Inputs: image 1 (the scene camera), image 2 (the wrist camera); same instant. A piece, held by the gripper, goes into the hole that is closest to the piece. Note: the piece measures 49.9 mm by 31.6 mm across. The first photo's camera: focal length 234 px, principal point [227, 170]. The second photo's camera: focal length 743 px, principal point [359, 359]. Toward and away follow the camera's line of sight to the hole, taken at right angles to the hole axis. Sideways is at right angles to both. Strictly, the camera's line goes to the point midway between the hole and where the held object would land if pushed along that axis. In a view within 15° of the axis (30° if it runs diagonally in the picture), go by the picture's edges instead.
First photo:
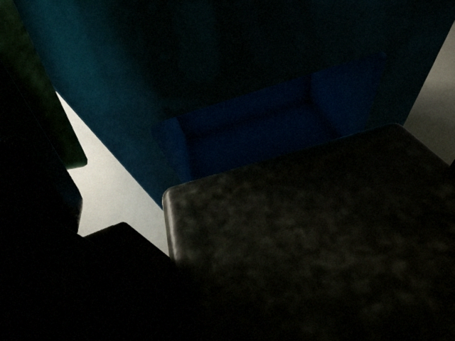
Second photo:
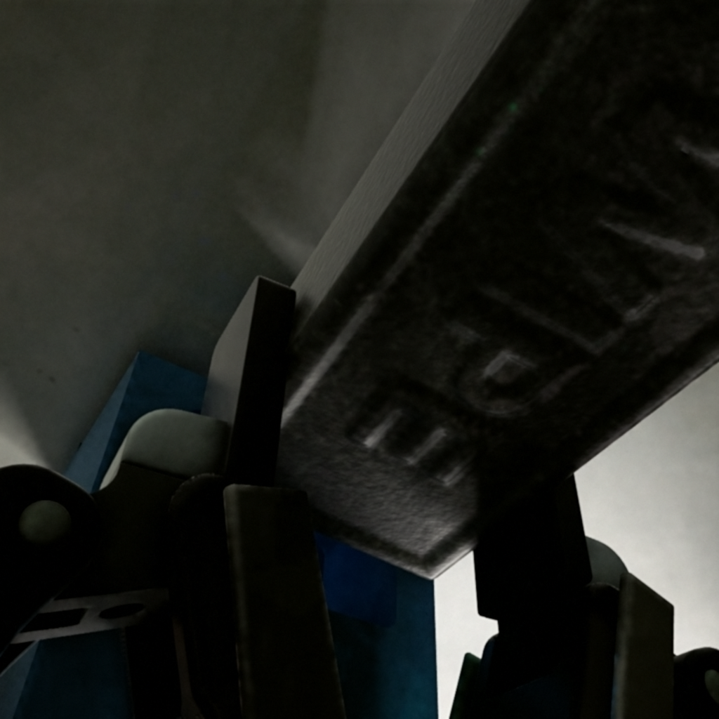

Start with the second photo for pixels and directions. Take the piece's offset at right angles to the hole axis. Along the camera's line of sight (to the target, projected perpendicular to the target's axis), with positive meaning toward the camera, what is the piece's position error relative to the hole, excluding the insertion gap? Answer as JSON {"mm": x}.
{"mm": -5.7}
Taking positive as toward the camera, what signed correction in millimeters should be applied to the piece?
+5.7 mm
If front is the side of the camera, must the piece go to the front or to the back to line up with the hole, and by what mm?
To the front, 5.7 mm.
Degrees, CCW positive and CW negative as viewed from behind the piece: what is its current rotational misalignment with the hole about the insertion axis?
-6°
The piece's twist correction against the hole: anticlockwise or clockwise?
The twist correction is anticlockwise.
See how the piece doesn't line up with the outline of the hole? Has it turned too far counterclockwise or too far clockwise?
clockwise
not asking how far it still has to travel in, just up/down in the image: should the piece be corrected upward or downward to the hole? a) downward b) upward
a
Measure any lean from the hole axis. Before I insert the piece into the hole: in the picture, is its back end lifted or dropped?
Lifted
